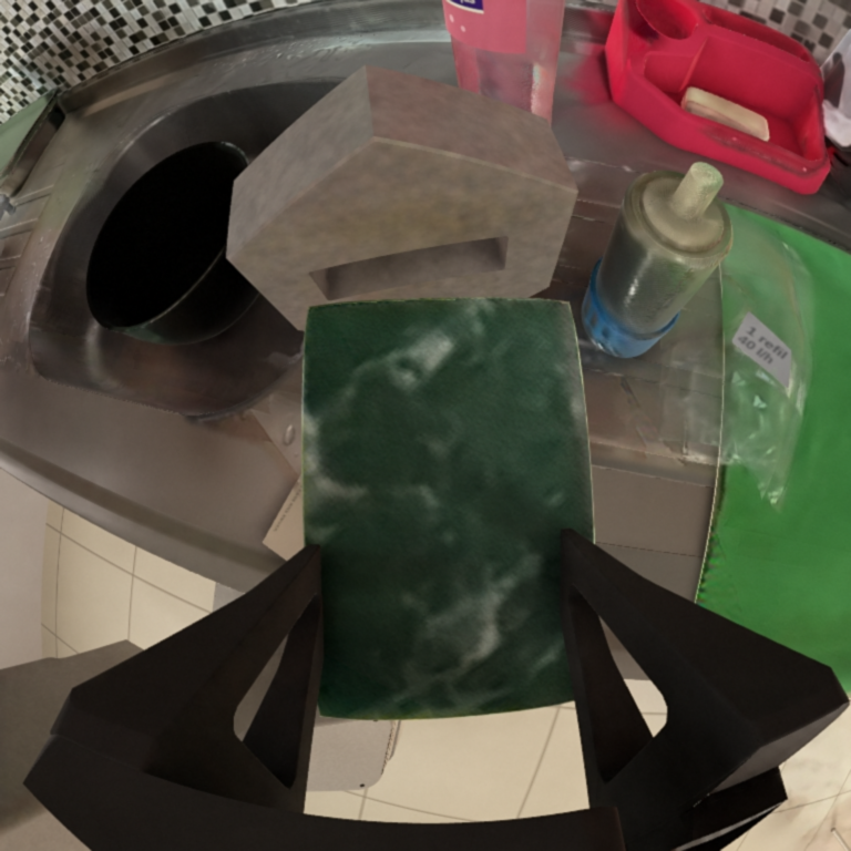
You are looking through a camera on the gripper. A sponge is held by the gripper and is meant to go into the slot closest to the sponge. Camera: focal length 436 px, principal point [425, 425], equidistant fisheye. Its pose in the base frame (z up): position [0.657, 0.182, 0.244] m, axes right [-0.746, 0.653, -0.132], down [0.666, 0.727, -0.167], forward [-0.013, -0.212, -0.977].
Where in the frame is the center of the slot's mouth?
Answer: [411, 268]
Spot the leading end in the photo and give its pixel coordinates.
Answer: [439, 313]
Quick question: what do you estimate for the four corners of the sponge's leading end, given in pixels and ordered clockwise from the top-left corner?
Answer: [307, 301], [570, 297], [546, 328], [324, 332]
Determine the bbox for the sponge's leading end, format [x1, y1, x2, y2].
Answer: [307, 297, 570, 332]
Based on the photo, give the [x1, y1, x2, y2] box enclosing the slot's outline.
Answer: [307, 235, 508, 301]
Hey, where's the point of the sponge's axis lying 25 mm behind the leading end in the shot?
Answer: [442, 395]
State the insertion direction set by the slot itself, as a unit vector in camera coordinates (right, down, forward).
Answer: [-0.14, -0.97, 0.18]
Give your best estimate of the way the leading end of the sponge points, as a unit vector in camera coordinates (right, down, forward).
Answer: [-0.04, -0.99, 0.16]
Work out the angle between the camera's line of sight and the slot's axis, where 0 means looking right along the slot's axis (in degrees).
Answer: 59
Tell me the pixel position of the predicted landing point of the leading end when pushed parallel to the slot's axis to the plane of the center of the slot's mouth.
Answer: [422, 219]
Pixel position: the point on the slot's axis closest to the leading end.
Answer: [423, 351]
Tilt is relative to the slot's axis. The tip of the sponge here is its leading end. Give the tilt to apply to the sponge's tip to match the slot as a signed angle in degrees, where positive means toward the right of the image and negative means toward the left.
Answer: -6°
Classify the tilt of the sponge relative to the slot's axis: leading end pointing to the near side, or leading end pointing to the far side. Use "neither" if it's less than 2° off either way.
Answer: neither
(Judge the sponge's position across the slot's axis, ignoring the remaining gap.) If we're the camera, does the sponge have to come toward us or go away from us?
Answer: away from us
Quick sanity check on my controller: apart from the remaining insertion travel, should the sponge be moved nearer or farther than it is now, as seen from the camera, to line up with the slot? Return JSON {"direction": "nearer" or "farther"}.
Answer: {"direction": "farther"}
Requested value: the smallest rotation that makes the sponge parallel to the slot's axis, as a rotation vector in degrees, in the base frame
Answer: [1, -1, 6]
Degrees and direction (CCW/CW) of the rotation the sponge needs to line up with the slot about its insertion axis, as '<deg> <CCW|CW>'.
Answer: 7 CCW
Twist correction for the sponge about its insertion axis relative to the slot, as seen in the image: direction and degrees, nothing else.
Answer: counterclockwise 7°
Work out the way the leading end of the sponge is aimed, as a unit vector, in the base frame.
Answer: [-0.63, -0.77, 0.02]
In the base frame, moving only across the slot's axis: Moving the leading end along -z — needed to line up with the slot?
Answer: Yes
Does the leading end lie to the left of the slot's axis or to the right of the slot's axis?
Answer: Right
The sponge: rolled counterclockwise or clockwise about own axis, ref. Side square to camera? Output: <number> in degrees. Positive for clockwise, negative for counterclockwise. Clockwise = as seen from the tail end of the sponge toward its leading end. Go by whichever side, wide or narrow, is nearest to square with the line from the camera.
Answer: 4
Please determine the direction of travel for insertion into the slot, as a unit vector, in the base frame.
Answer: [-0.55, -0.84, 0.00]
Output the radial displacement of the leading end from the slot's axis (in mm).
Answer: 31
